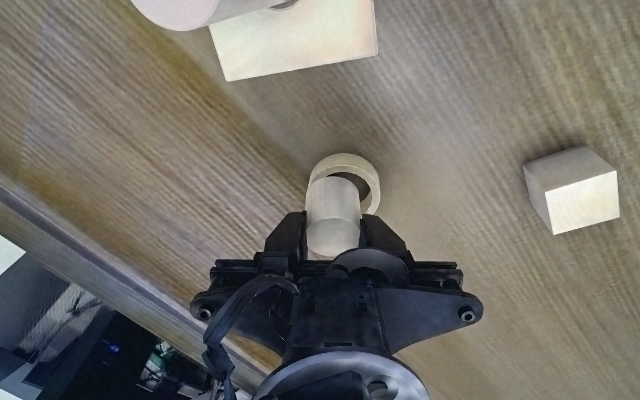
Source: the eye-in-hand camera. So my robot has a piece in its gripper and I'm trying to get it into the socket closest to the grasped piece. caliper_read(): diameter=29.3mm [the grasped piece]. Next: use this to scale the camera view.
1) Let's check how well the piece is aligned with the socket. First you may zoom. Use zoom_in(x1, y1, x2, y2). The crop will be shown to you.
zoom_in(230, 110, 390, 270)
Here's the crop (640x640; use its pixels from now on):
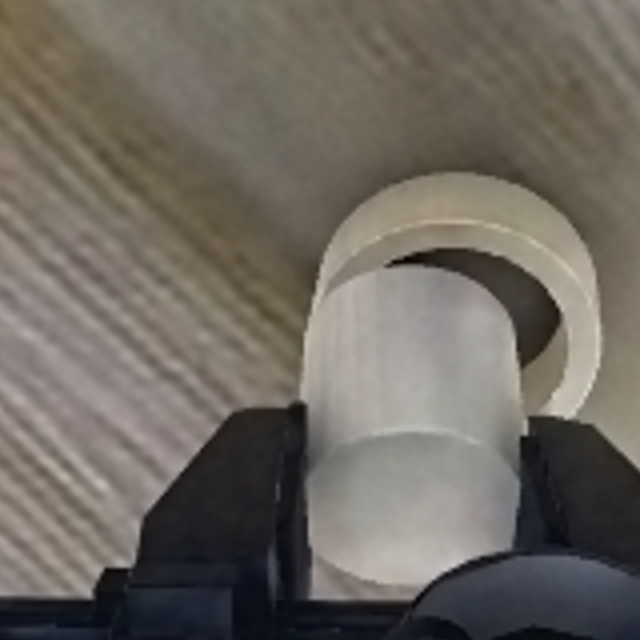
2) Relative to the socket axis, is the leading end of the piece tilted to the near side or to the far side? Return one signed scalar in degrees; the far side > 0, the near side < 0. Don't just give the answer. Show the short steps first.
If it were straight, the piece would be seen about 33° from end-on
It's seen about 42° from end-on
Its rear end leans 42 - 33 = 9° to the far side, so its leading end points to the near side
Answer: -9
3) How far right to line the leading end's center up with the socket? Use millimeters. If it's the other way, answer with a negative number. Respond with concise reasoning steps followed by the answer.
Leading end at (409, 346), socket at (452, 350)
Gap along the axis ≈ 4.5 mm
Pushed straight in, it lands at (411, 329)
Its miss has a component of 42.9 px left
Scale that way ≈ 7.05 px/mm
Offset = 42.9 / 7.05 = 6.1 mm
Answer: 6.1
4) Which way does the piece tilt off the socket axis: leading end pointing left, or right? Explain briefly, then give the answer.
Leading end at (409, 346)
30 mm back along its center line: (412, 508)
If it were straight, that would be at (395, 480)
The difference has a component of 19.3 px right
At about 8.16 px/mm, that's 19.3 / 8.16 = 2.4 mm
Its rear end leans asin(2.4 / 30) = 5° that way, so its leading end points left
Answer: left
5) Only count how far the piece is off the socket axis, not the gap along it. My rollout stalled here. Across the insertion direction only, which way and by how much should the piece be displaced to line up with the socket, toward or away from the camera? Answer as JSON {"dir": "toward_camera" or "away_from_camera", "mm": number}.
{"dir": "away_from_camera", "mm": 2.9}
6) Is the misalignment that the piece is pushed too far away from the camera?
No
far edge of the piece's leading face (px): (403, 421)
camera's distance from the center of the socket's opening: 20.6 cm
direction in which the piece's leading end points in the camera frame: [0.02, -0.67, 0.74]
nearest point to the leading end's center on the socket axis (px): (451, 367)
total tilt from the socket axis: 10°
